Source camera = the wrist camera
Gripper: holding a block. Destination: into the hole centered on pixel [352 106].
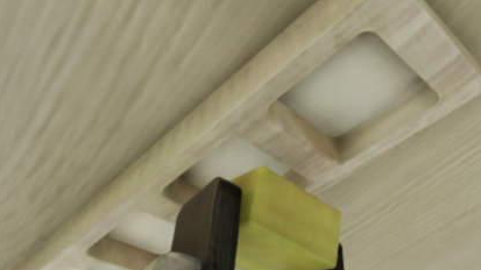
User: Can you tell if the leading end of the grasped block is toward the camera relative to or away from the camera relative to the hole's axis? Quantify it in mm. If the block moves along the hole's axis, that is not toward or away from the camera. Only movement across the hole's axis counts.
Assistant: Away, 12.9 mm
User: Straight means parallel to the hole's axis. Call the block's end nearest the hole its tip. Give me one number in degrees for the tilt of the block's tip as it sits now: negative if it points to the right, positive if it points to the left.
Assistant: -18.0°
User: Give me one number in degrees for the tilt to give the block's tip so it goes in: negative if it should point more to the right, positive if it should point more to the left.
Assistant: +18.0°
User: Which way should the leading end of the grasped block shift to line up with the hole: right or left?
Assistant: Right
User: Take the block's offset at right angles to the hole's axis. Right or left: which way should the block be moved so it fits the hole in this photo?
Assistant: right
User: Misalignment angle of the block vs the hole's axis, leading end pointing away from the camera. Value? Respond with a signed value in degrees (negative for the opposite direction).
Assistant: -4.6
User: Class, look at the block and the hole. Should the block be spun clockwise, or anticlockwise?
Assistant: clockwise
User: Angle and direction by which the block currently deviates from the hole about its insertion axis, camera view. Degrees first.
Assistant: 5.6° counterclockwise
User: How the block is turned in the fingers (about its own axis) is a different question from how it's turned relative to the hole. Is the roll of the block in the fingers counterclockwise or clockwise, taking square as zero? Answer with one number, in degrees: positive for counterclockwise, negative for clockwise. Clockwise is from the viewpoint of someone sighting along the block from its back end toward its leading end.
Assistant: -1.5
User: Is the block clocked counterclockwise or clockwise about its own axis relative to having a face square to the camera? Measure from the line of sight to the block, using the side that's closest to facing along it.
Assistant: Clockwise
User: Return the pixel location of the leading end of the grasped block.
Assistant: (269, 201)
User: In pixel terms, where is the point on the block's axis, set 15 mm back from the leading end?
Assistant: (260, 248)
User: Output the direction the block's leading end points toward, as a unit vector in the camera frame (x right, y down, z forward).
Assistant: [0.21, -0.83, 0.52]
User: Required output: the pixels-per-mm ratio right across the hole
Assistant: 3.5
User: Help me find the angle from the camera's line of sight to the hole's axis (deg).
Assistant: 46.6 deg
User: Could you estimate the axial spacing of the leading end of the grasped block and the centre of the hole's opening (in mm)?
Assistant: 18.2 mm
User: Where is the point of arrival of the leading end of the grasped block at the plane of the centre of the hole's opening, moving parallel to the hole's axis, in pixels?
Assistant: (262, 155)
